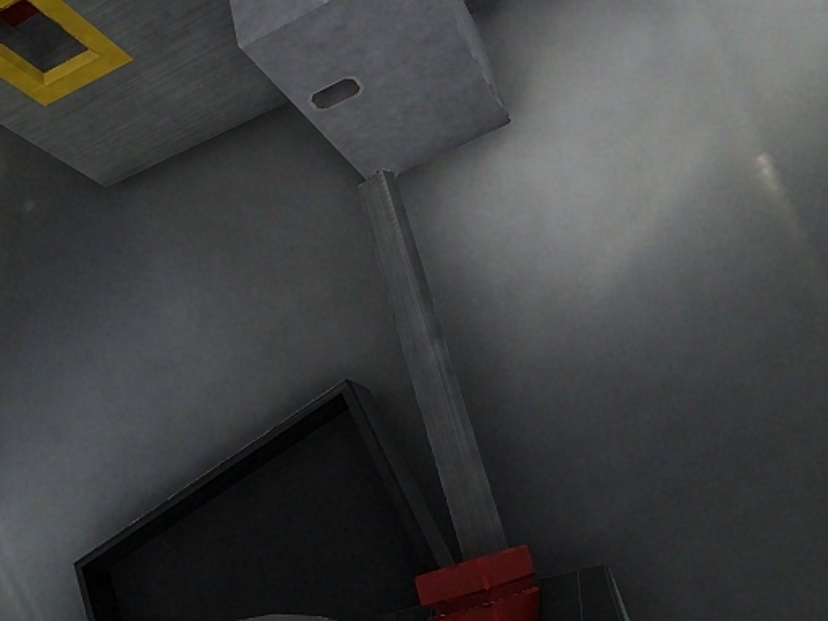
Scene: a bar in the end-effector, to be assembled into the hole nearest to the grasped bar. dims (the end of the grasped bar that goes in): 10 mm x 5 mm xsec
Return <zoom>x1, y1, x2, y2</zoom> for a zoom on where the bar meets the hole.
<zoom>190, 0, 490, 300</zoom>
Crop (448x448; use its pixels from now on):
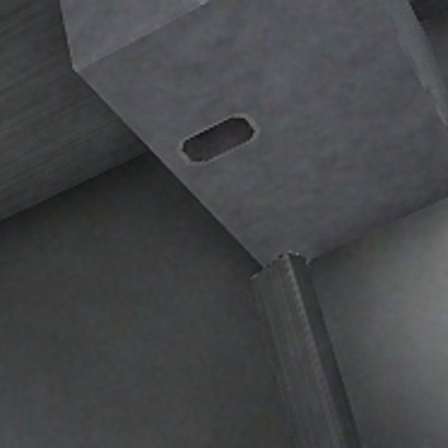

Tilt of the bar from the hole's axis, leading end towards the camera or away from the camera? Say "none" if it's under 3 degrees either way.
Towards

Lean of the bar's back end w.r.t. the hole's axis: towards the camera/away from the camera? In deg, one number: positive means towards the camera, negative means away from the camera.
-7

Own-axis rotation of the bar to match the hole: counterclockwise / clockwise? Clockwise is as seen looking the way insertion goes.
Clockwise

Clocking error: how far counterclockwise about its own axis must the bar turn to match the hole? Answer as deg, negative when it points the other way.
-25

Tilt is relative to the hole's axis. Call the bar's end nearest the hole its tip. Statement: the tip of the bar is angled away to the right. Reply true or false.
false

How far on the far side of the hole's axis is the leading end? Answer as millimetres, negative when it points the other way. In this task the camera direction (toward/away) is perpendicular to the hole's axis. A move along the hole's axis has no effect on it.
+2.7

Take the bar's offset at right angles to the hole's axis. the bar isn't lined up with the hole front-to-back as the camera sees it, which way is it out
back, away from the camera

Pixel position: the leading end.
[275, 265]

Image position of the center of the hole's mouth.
[218, 140]

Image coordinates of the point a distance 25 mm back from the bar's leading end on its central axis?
[319, 412]

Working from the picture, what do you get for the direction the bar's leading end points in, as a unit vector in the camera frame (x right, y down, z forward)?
[-0.27, -0.91, 0.30]

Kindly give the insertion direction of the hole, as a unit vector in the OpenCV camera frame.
[-0.23, -0.88, 0.42]

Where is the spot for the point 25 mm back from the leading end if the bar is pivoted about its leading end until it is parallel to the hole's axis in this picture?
[312, 405]

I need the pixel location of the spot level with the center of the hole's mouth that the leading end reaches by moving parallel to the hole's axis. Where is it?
[243, 145]
